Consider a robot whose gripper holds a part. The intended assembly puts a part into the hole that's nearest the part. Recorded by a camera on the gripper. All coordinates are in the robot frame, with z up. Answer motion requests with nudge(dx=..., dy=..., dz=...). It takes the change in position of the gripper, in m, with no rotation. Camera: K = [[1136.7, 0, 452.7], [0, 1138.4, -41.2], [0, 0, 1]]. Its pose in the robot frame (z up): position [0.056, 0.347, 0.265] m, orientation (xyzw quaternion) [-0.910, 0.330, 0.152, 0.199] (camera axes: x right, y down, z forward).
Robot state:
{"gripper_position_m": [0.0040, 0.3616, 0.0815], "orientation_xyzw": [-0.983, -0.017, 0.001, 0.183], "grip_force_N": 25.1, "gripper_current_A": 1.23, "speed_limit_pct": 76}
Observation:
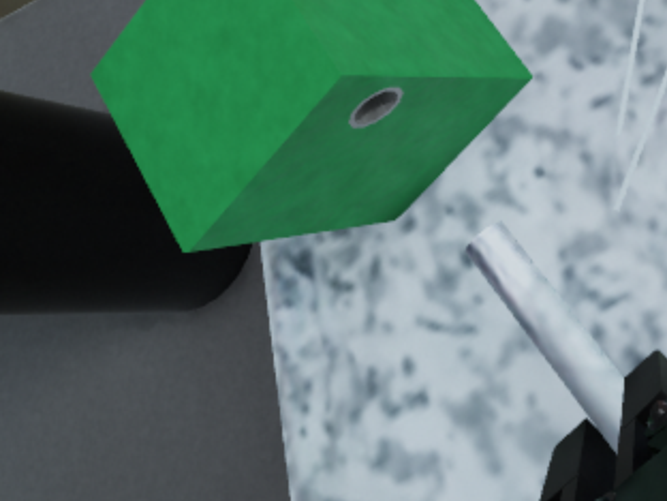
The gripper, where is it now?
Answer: [0.0040, 0.3616, 0.0815]

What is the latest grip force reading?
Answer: 25.1 N

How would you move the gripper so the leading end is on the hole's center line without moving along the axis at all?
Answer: nudge(dx=-0.0034, dy=0.0000, dz=-0.0009)
